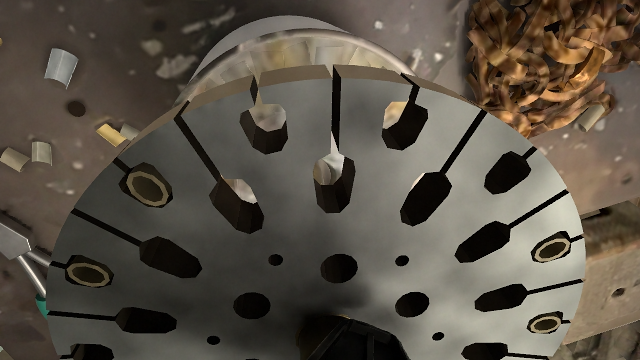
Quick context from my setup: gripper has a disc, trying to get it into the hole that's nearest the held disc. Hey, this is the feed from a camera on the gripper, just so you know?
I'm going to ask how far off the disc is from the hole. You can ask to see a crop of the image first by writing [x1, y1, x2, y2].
[200, 70, 360, 230]
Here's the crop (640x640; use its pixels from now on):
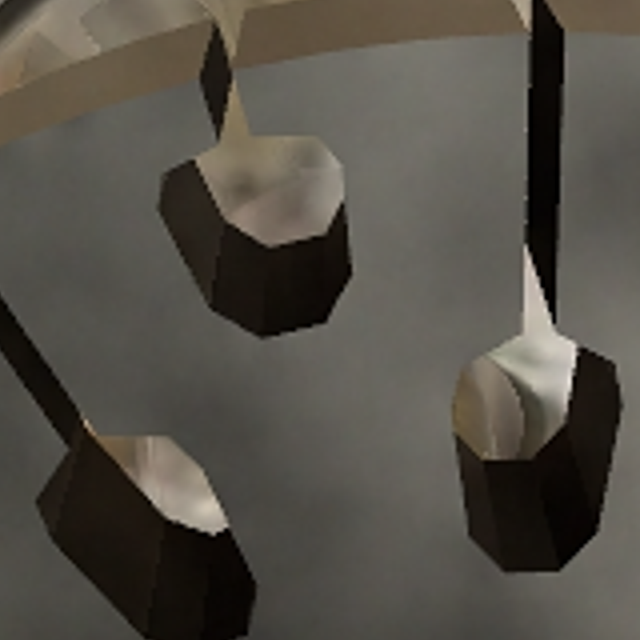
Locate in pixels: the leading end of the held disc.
(428, 413)
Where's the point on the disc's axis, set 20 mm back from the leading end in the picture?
(440, 501)
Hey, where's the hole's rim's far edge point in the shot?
(463, 532)
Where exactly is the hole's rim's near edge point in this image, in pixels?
(405, 347)
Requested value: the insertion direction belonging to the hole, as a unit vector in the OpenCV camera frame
[-0.16, -0.44, 0.88]
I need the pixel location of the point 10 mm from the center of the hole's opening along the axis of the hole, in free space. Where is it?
(447, 483)
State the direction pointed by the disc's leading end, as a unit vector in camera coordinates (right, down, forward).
[-0.09, -0.46, 0.88]
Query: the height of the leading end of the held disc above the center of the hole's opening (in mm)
3.3 mm
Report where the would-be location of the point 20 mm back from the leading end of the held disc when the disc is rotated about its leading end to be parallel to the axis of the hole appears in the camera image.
(455, 497)
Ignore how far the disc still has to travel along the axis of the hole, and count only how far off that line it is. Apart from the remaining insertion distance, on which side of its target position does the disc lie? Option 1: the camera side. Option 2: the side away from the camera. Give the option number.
1
